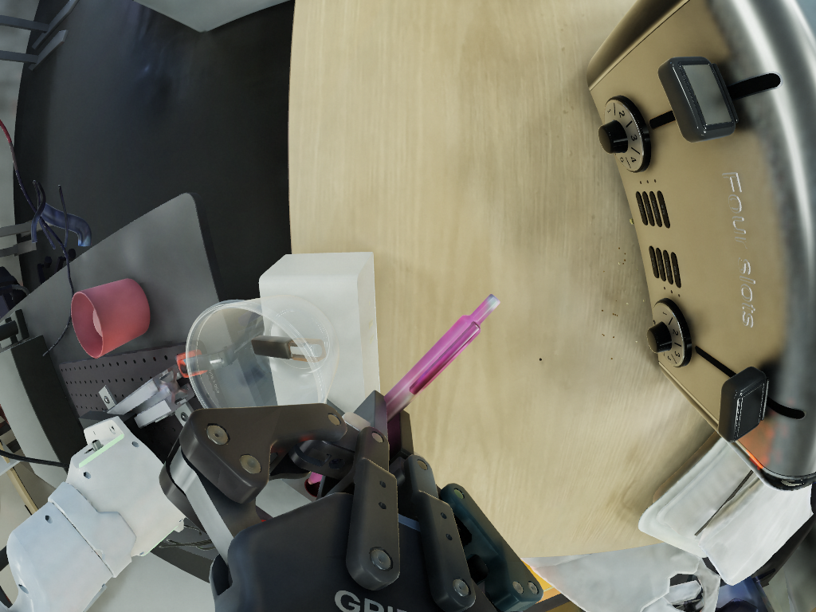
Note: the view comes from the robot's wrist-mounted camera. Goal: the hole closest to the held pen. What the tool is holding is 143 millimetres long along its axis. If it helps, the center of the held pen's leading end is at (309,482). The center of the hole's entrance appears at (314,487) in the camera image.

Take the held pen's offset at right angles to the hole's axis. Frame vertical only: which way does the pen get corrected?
Toward the bottom
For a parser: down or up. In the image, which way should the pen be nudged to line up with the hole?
down
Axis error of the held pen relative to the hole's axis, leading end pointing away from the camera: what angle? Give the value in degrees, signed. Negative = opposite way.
-5
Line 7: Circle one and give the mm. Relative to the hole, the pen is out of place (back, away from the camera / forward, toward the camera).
Forward, toward the camera, 3.2 mm
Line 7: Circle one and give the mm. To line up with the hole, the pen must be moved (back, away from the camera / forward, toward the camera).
Back, away from the camera, 3.2 mm
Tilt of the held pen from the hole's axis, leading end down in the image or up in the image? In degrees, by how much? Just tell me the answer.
down, 2 degrees
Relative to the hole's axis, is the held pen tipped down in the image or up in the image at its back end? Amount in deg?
up, 2 degrees
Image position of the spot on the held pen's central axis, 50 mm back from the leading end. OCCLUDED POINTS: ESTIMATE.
(361,434)
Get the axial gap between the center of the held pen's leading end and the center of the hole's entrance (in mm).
3.4 mm
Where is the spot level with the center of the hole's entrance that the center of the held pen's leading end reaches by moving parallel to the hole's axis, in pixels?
(306,484)
